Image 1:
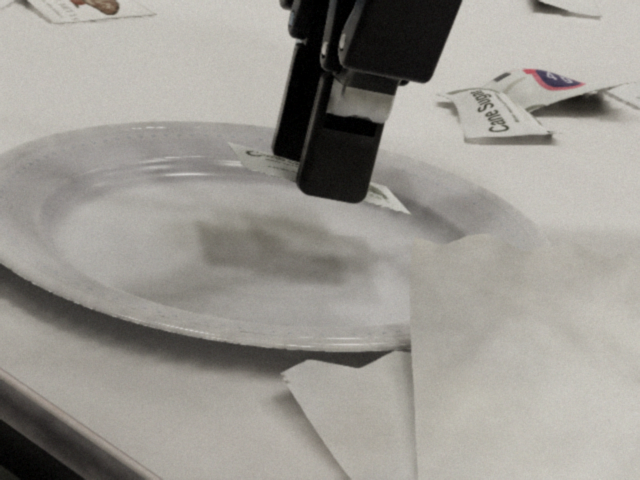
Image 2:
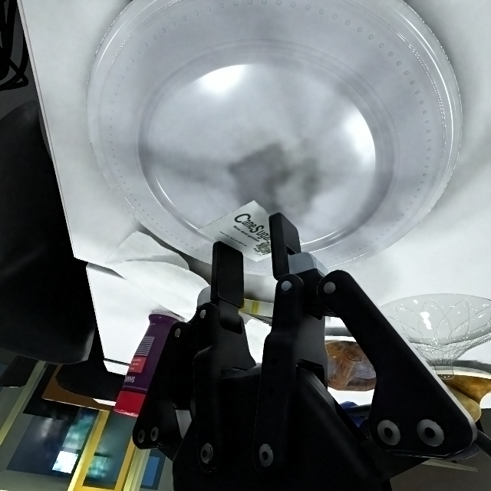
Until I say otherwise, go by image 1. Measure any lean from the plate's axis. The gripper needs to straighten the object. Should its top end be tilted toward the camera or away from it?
toward

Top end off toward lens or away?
away

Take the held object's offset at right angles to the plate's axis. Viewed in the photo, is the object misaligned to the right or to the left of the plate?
Right

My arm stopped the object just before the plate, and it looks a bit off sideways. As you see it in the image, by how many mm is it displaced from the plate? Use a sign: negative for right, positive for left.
-15 mm

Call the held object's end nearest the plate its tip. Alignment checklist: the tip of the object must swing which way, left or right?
right

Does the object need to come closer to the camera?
No.

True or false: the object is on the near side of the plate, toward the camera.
True

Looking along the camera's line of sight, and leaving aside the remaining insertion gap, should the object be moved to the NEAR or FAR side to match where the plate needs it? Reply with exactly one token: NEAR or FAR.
FAR
